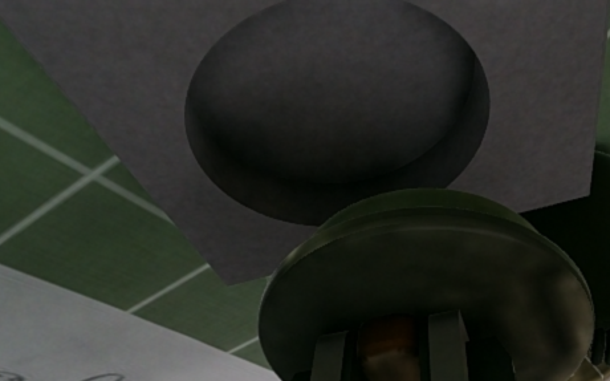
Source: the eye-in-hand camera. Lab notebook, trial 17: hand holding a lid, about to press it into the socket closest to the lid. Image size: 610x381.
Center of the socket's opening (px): (345, 132)
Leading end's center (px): (426, 289)
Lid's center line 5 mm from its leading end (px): (427, 308)
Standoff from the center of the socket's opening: 34 mm
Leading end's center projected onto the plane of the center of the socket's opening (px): (396, 159)
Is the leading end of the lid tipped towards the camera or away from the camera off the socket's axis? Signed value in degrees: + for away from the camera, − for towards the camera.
12
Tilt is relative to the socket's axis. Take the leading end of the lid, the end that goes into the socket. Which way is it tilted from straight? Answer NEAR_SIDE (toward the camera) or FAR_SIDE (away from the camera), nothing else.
FAR_SIDE
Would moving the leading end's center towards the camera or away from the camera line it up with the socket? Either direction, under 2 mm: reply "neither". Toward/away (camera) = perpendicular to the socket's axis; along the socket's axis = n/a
Towards
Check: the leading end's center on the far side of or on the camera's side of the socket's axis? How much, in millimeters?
Far side, 10 mm
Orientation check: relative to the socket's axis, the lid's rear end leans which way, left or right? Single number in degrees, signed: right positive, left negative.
-9
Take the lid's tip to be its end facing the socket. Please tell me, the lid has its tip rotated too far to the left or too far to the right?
Too far to the right.
